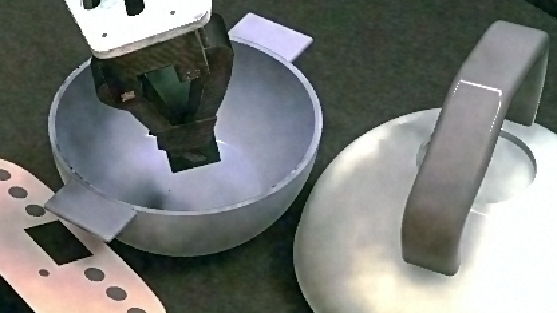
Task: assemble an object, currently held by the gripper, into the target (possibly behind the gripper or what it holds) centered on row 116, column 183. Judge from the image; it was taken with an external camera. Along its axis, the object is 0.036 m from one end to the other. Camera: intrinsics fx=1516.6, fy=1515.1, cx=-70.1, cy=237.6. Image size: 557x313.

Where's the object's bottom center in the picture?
(190, 140)

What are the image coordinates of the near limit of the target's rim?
(182, 209)

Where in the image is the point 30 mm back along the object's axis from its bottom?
(177, 91)

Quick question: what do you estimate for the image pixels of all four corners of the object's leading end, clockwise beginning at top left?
(159, 119), (207, 106), (221, 162), (172, 175)

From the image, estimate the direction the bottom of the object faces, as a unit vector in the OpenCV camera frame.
[0.31, 0.64, 0.70]

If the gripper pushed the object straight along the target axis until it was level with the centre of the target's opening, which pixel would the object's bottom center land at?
(190, 144)

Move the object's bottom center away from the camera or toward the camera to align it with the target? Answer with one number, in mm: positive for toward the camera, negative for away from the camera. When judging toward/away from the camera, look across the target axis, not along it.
-18.5

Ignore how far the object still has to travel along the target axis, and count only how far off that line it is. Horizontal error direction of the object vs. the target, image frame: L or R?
R

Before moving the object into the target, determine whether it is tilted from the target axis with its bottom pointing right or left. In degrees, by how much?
Right, 11 deg
